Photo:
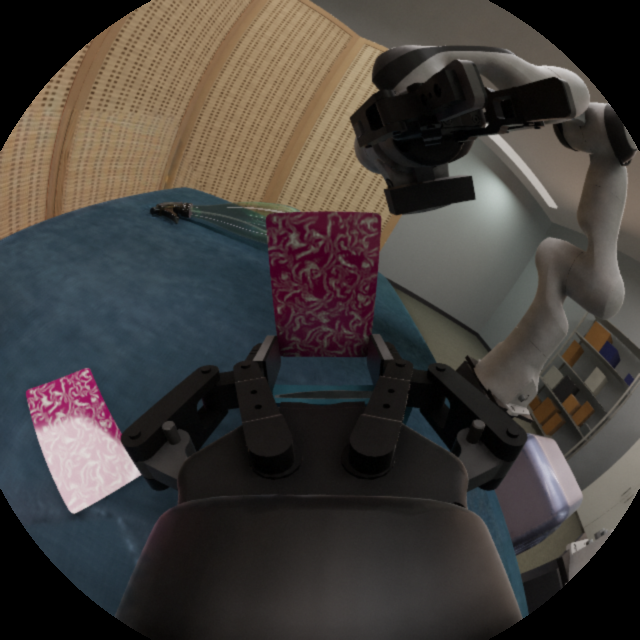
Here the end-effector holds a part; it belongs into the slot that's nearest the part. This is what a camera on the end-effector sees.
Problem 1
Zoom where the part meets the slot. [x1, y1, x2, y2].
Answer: [190, 160, 470, 440]
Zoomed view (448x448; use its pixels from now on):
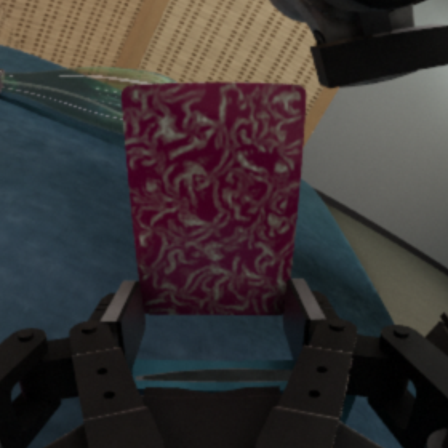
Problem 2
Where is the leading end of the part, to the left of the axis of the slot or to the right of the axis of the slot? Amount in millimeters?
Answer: left, 7.4 mm
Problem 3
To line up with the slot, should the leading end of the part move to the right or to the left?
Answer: right
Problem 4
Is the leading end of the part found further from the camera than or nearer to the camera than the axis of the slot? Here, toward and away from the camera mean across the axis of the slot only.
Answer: further
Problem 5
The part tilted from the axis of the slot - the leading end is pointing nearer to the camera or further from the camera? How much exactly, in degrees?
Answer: 0°
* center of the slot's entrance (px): (233, 375)
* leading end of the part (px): (214, 315)
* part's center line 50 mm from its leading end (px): (214, 196)
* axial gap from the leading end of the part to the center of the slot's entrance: 2.2 mm
